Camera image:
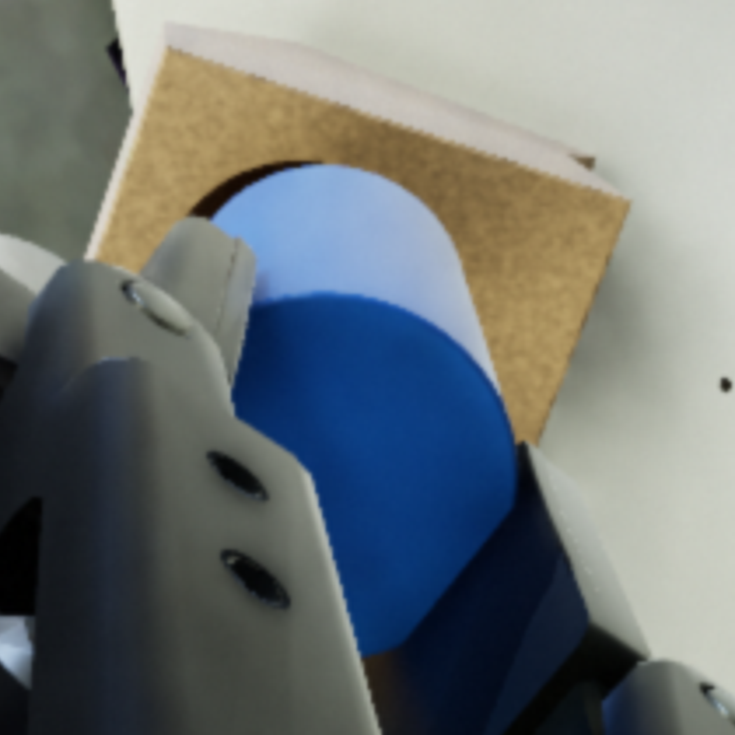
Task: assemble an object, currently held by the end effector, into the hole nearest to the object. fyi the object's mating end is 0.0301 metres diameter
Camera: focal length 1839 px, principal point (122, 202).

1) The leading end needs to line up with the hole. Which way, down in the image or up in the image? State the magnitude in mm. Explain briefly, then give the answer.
Leading end at (323, 300), hole at (295, 292)
Gap along the axis ≈ 15.6 mm
Pushed straight in, it lands at (311, 269)
Its miss has a component of 23.2 px up in the image
Scale that way ≈ 8.43 px/mm
Offset = 23.2 / 8.43 = 2.8 mm
Answer: down, 2.8 mm
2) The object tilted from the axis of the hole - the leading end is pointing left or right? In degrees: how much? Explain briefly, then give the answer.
Leading end at (323, 300)
50 mm back along its center line: (326, 449)
If it were straight, that would be at (379, 444)
The difference has a component of 52.4 px left
At about 12.41 px/mm, that's 52.4 / 12.41 = 4.2 mm
Its tail end leans asin(4.2 / 50) = 5° that way, so its leading end points right
Answer: right, 5°
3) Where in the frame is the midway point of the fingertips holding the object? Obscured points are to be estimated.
(304, 454)
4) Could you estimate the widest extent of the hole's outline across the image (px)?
273 px
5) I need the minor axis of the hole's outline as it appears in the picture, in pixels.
258 px
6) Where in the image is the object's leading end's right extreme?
(465, 304)
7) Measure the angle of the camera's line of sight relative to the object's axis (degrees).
14°
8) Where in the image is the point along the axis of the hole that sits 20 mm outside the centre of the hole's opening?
(310, 335)
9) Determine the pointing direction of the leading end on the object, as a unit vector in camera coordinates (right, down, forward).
[0.10, -0.19, 0.98]
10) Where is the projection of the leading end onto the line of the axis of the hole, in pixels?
(306, 325)
